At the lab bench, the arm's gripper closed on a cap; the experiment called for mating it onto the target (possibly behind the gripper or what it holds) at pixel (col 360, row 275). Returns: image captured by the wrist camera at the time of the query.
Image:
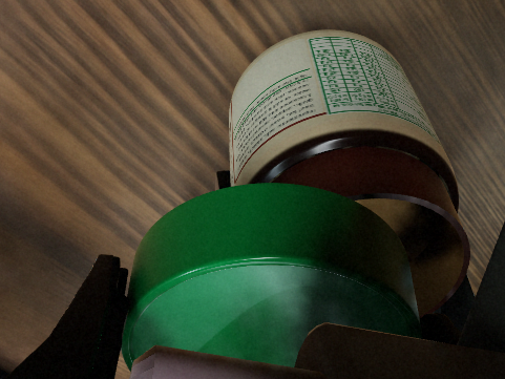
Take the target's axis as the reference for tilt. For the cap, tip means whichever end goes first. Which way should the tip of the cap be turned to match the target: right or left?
Left

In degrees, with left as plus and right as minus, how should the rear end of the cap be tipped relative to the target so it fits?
-5°

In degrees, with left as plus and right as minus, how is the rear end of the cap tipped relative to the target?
+5°

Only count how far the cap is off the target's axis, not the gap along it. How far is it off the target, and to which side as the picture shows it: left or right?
23.1 mm to the left

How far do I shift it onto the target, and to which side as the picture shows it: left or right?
23.1 mm to the right

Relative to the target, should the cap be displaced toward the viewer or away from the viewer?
Away from the viewer
